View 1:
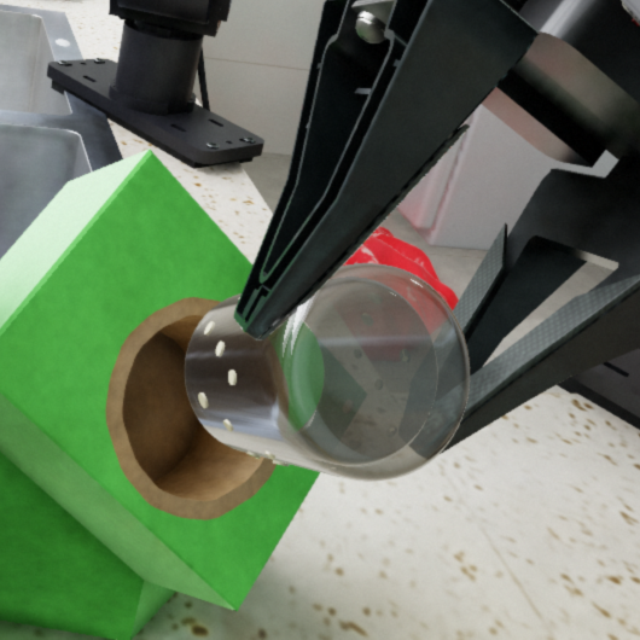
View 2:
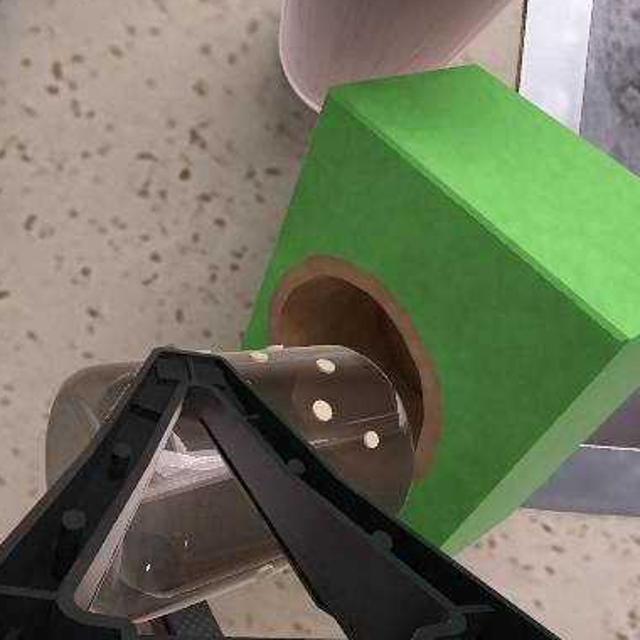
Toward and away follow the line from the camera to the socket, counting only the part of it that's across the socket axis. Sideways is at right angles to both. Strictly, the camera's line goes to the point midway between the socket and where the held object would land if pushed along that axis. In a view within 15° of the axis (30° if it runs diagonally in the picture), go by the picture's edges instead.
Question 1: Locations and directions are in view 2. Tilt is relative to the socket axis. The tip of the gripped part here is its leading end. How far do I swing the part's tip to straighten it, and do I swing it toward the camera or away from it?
5°, toward the camera

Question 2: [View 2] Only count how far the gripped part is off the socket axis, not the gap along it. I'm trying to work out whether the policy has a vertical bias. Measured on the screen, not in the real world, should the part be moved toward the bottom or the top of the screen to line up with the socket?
Top

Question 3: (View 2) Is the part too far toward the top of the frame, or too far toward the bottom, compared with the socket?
Too far toward the bottom

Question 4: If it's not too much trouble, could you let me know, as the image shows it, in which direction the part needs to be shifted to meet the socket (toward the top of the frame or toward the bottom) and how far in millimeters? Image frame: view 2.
Toward the top of the frame, 13.5 mm

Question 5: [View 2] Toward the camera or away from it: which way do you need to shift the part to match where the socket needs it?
Away

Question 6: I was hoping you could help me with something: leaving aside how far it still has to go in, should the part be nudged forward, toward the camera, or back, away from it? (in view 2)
back

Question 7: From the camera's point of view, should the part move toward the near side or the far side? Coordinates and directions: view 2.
Toward the far side.

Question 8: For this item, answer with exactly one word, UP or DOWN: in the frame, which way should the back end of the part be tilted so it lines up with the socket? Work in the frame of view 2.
DOWN

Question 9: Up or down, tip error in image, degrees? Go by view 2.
Down 11°

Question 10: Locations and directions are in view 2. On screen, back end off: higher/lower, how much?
Higher, 11°
